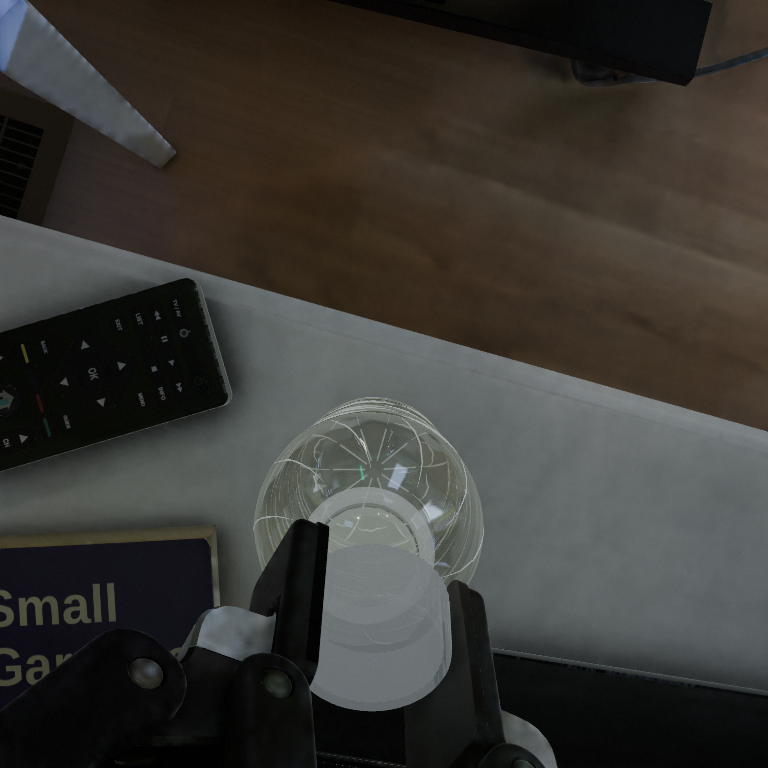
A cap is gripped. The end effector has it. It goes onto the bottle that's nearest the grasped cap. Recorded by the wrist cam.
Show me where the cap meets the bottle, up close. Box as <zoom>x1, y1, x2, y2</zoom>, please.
<zoom>250, 420, 520, 690</zoom>
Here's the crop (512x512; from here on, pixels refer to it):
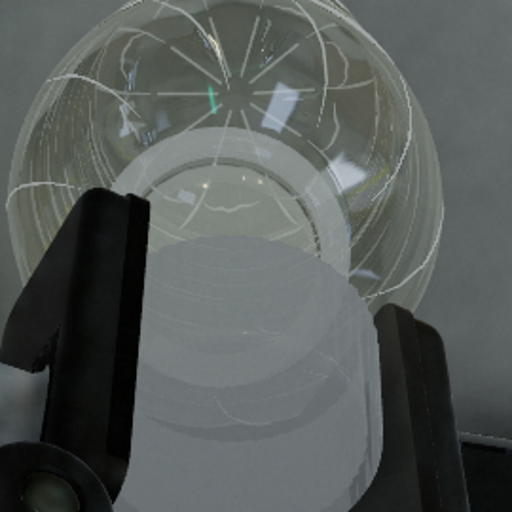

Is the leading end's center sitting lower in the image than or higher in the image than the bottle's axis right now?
Lower

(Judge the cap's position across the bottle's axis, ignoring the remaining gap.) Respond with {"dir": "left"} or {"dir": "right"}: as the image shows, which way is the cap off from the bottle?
{"dir": "right"}

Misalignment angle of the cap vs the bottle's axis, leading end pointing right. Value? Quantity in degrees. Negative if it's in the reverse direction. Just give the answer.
0

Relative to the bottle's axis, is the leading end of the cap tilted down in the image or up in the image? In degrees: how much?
Up, 28 degrees

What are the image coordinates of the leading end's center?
[231, 348]

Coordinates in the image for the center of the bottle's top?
[217, 284]

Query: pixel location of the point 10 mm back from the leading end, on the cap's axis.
[229, 423]

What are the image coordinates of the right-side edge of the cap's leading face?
[378, 349]

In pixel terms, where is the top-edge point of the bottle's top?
[217, 179]

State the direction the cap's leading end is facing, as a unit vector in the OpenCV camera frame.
[0.01, -0.48, 0.88]

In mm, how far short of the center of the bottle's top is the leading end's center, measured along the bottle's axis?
Hard to tell when looking along the axis: probably 21 to 42 mm. A look from the side would help.

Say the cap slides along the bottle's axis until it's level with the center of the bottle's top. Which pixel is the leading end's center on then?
[234, 290]

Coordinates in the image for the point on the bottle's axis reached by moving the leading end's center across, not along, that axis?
[212, 341]
